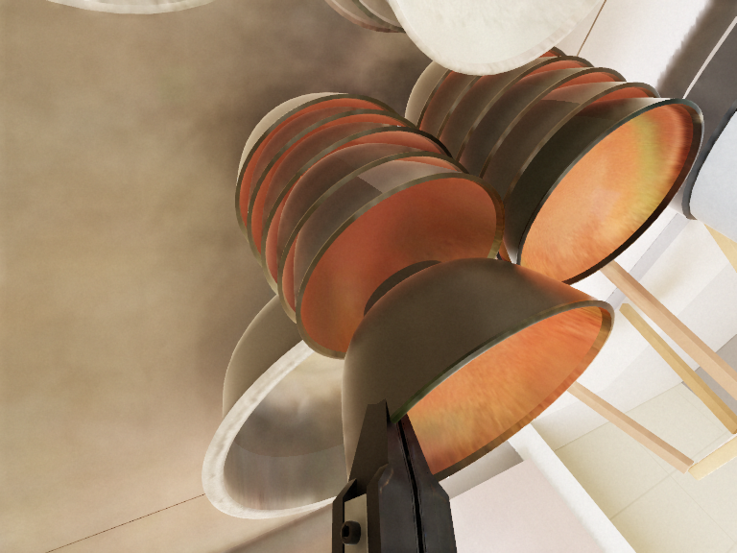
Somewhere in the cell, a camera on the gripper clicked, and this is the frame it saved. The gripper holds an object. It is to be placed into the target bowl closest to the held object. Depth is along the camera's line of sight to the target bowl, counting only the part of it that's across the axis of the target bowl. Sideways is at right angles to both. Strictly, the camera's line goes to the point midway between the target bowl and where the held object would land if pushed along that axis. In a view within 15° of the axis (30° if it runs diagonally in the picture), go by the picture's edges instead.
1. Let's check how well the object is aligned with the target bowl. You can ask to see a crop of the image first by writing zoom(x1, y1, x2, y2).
zoom(230, 70, 630, 470)
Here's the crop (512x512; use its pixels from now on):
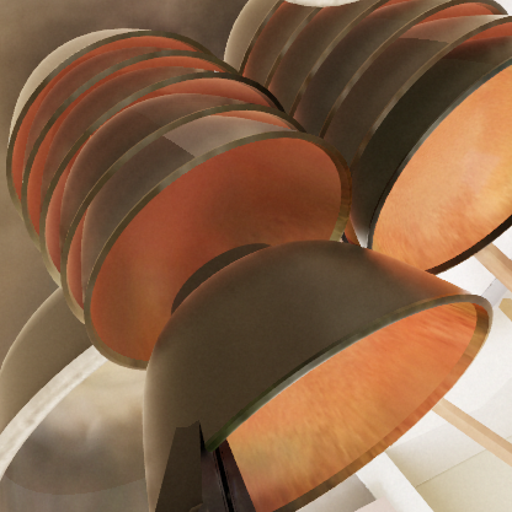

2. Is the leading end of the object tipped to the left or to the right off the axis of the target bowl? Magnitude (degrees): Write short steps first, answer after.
Leading end at (229, 292)
50 mm back along its center line: (305, 398)
If it were straight, that would be at (309, 394)
The difference has a component of 6.0 px to the left
At about 3.06 px/mm, that's 6.0 / 3.06 = 2.0 mm
Its tail end leans asin(2.0 / 50) = 2° that way, so its leading end points to the right
=> 2 degrees right

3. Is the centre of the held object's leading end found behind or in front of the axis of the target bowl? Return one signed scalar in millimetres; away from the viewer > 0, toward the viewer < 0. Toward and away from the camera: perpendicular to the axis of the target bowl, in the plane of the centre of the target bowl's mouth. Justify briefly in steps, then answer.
Leading end at (229, 292), target bowl at (228, 268)
Gap along the axis ≈ 12.8 mm
Pushed straight in, it lands at (212, 270)
Its miss has a component of 8.0 px toward the viewer
Scale that way ≈ 1.42 px/mm
Offset = 8.0 / 1.42 = 5.6 mm
=> -5.6
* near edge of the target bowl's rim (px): (164, 186)
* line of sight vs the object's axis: 58 degrees
